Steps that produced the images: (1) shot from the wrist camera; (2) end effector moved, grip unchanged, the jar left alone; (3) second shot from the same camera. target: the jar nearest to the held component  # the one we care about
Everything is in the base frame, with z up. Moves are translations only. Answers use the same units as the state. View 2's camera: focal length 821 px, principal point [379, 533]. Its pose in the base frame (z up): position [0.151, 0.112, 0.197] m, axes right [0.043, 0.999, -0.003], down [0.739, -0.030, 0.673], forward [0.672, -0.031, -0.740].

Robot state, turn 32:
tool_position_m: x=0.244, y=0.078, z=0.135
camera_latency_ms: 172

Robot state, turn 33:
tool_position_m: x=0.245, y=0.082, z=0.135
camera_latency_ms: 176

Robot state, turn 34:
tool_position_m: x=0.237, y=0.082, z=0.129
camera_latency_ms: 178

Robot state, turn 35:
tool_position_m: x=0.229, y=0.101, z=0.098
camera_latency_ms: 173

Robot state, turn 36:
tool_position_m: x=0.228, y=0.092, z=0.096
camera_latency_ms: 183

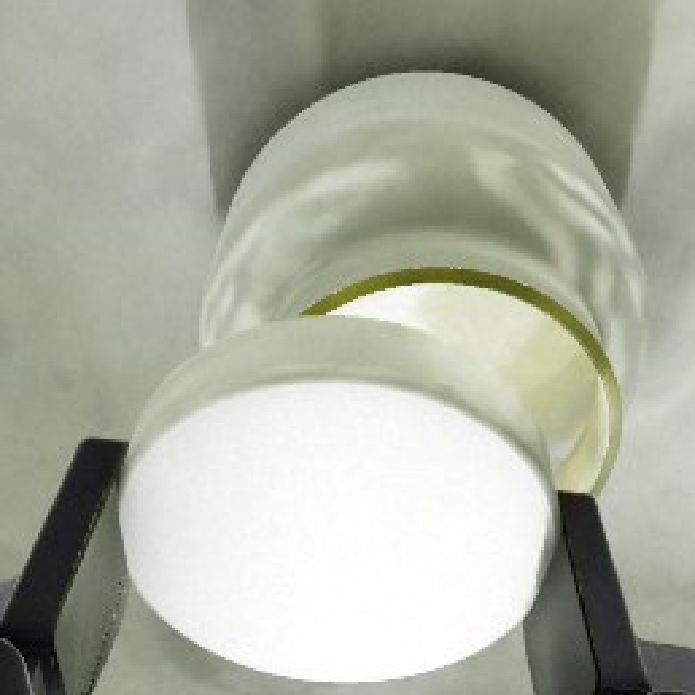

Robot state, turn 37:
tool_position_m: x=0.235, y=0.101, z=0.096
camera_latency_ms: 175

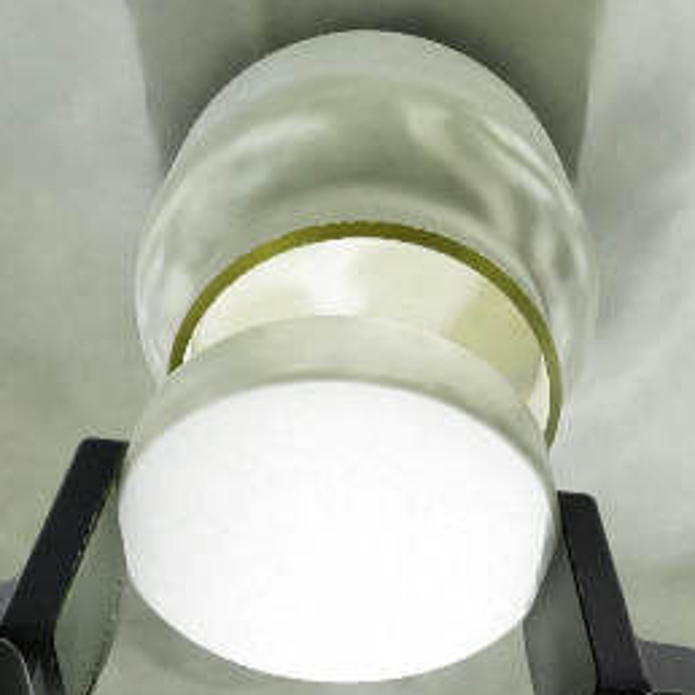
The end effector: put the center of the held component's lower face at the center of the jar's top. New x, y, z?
x=0.224, y=0.105, z=0.090
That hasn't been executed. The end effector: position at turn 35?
x=0.229, y=0.101, z=0.098
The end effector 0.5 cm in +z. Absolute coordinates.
x=0.235, y=0.101, z=0.101
